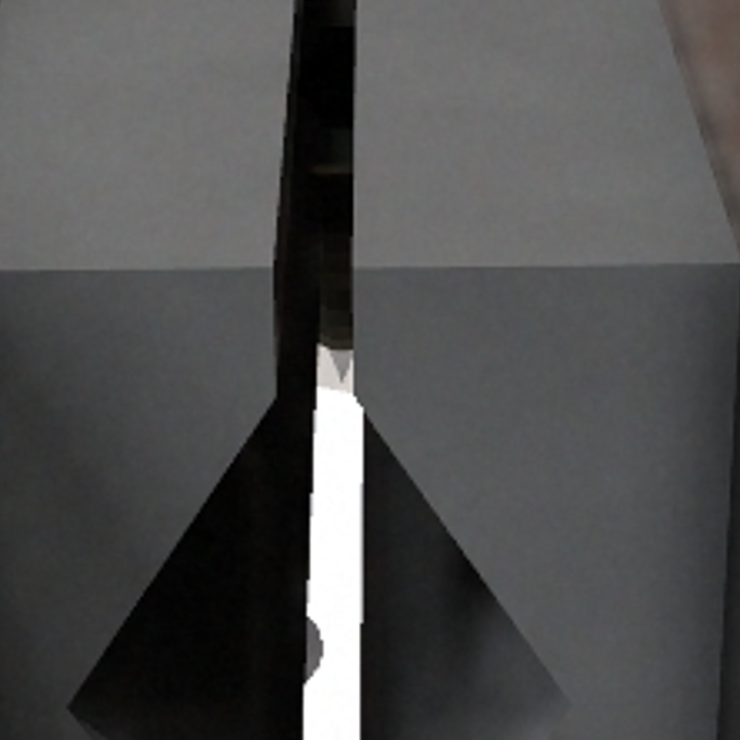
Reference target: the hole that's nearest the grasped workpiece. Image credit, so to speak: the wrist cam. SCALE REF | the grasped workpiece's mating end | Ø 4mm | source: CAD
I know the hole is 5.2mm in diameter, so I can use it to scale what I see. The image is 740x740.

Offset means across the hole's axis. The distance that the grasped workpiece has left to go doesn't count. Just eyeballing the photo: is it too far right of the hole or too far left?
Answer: It's too far right.
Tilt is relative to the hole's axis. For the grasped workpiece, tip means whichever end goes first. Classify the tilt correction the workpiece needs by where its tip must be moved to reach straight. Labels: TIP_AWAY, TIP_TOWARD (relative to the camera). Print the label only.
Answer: TIP_TOWARD
